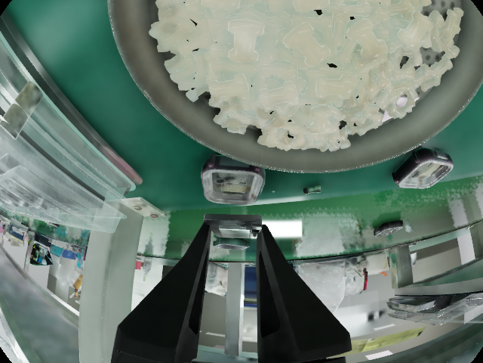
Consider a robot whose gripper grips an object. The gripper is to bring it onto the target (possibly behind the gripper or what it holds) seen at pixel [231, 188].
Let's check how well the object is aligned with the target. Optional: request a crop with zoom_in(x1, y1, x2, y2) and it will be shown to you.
zoom_in(180, 150, 310, 280)
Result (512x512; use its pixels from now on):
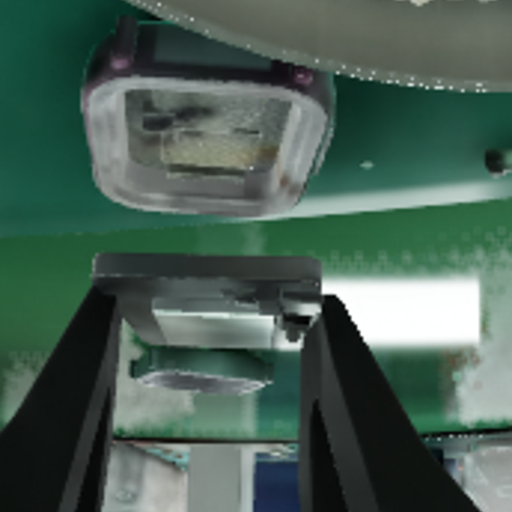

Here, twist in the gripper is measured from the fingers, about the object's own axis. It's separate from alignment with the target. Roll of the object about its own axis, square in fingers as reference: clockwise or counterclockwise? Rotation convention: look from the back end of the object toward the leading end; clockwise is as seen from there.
counterclockwise

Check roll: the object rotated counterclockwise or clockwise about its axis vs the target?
counterclockwise

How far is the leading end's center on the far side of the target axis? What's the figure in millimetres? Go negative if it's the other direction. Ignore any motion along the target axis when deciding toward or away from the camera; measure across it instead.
2

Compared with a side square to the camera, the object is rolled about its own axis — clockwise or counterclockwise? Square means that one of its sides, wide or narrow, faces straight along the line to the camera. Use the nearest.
counterclockwise

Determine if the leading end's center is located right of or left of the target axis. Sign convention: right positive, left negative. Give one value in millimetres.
4

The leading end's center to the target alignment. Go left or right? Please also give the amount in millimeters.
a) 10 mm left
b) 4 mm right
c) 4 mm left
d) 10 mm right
c

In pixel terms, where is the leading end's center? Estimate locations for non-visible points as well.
[220, 297]

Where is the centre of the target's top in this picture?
[203, 151]

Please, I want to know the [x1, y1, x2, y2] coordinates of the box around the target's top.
[103, 79, 310, 204]

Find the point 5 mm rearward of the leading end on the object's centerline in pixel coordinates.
[218, 330]

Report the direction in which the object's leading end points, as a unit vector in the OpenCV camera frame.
[0.05, -0.88, 0.48]

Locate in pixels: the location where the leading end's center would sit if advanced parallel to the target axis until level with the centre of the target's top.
[226, 158]

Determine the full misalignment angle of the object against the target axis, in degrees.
1°
